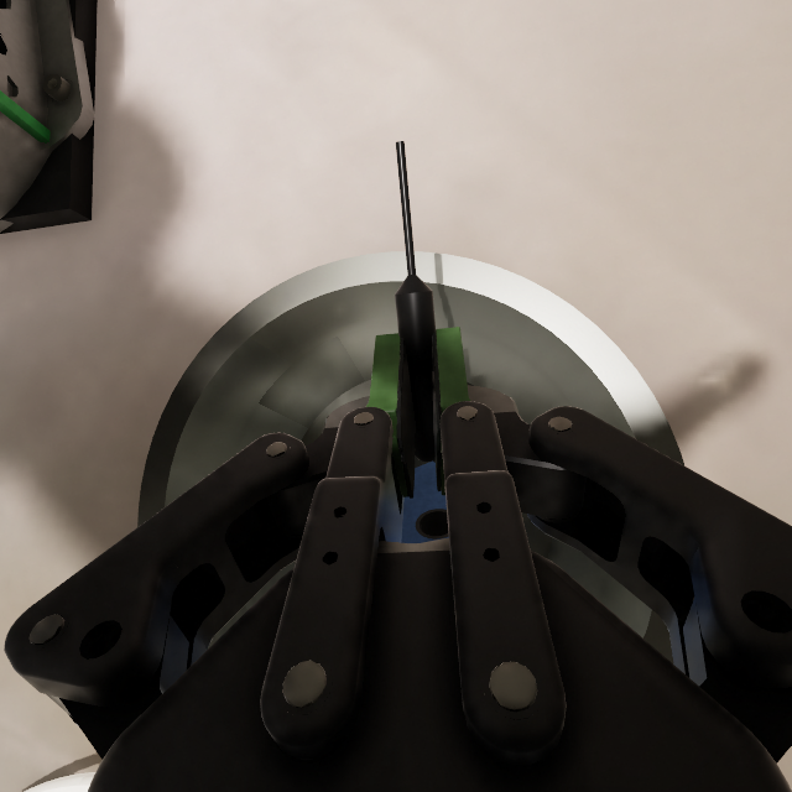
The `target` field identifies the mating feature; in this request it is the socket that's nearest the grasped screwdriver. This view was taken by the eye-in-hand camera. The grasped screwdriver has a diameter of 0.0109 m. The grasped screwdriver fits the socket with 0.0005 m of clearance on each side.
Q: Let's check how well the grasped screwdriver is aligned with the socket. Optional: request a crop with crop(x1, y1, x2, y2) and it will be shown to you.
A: crop(310, 320, 570, 580)
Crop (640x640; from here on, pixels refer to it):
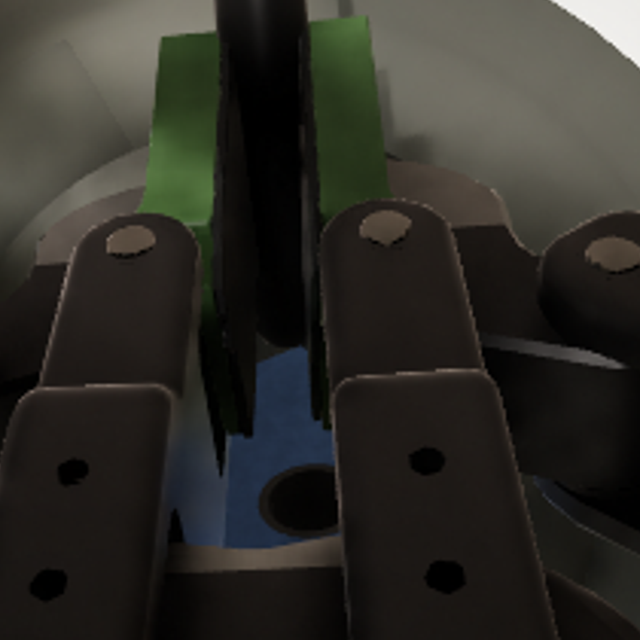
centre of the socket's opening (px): (311, 499)
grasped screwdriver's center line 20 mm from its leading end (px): (276, 183)
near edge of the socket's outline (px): (315, 531)
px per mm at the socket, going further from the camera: 5.1
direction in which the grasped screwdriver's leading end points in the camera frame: [0.10, 0.97, 0.20]
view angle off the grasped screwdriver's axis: 71.0 degrees
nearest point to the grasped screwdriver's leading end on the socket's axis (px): (291, 337)
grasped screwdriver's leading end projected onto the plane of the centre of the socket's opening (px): (311, 502)
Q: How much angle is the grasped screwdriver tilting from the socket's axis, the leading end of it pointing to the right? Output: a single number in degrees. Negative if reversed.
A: -2.0
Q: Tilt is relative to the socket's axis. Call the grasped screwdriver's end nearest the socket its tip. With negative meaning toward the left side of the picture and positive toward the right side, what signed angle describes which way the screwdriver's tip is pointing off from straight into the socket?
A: -2.0°
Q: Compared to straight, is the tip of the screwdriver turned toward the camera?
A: Yes
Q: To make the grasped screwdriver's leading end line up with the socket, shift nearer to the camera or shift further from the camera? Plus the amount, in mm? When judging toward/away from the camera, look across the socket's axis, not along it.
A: 0 mm
